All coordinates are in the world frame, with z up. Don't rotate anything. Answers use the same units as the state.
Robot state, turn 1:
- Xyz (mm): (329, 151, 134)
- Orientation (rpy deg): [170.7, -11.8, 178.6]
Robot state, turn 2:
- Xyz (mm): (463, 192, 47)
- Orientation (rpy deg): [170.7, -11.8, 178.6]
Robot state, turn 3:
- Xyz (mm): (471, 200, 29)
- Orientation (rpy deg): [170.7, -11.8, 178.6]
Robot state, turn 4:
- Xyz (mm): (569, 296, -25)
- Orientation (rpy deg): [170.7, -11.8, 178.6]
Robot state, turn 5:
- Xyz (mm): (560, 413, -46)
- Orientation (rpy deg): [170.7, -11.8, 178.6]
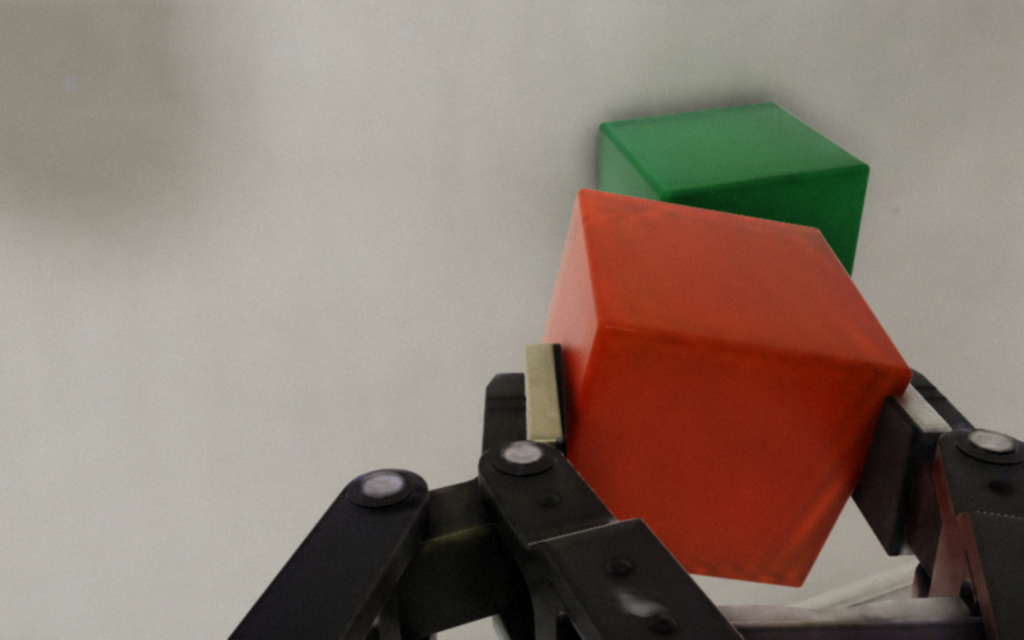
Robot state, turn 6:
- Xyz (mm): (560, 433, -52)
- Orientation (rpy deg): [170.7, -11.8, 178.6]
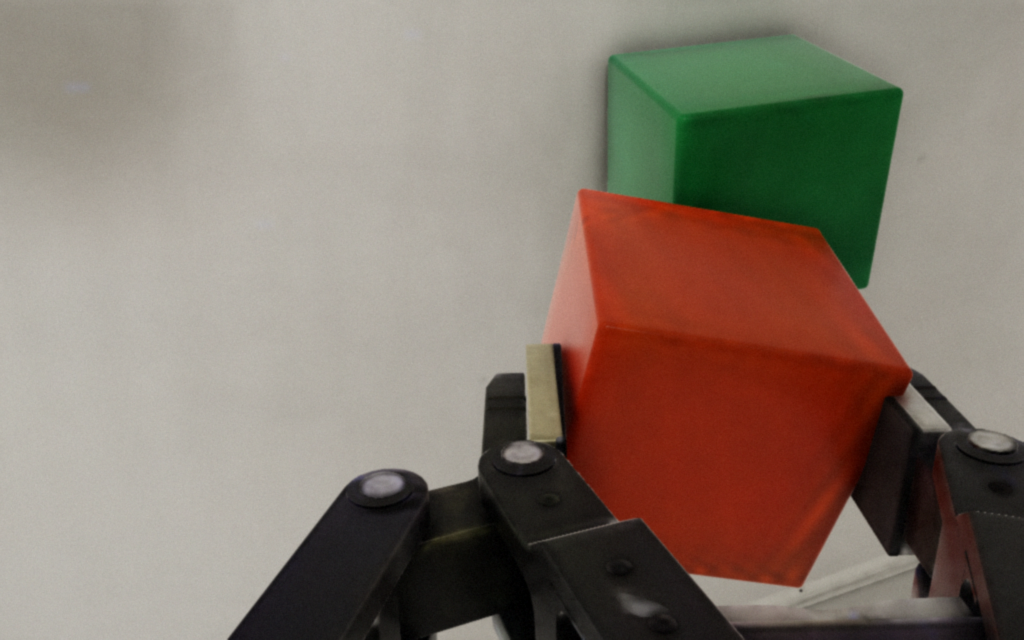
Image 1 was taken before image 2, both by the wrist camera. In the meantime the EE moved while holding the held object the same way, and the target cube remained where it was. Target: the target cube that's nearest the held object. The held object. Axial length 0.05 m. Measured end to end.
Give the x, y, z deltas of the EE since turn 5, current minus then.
(0, 20, -6)
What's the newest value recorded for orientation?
[170.7, -11.8, 178.6]
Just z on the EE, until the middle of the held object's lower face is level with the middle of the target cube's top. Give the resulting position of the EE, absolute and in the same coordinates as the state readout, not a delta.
(560, 433, -65)
